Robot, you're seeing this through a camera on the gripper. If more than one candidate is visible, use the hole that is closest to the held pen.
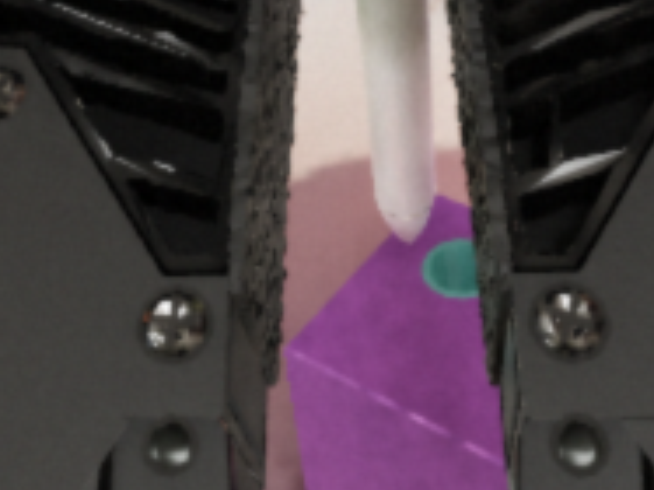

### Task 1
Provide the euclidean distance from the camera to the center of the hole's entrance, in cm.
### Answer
24.2 cm
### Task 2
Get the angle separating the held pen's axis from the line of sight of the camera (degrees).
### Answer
26°
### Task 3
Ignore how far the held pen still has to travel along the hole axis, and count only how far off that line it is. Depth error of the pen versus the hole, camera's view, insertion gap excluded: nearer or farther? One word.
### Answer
farther
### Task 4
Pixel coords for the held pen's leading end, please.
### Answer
[408, 239]
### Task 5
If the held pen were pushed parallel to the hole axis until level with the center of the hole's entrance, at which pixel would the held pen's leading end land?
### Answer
[410, 262]
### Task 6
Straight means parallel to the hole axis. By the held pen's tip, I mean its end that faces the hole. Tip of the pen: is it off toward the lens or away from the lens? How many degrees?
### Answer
Away from the lens, 21°
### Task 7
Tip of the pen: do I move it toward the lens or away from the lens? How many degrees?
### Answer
Toward the lens, 21°
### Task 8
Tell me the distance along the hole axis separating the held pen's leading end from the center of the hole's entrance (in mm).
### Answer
5 mm
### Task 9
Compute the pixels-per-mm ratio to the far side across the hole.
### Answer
4.1
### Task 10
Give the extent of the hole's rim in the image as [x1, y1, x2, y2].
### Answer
[429, 244, 495, 292]
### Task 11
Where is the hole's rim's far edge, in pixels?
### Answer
[459, 244]
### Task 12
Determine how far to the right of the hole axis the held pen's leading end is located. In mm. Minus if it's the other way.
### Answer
-9
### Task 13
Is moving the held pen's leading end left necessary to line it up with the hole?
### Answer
no
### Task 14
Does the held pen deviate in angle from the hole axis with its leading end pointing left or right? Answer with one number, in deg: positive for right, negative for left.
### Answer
-1
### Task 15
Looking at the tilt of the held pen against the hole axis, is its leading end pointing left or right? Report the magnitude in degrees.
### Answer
left, 1°
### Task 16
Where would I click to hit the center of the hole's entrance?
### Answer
[462, 268]
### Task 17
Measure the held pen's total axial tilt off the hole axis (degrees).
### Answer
21°
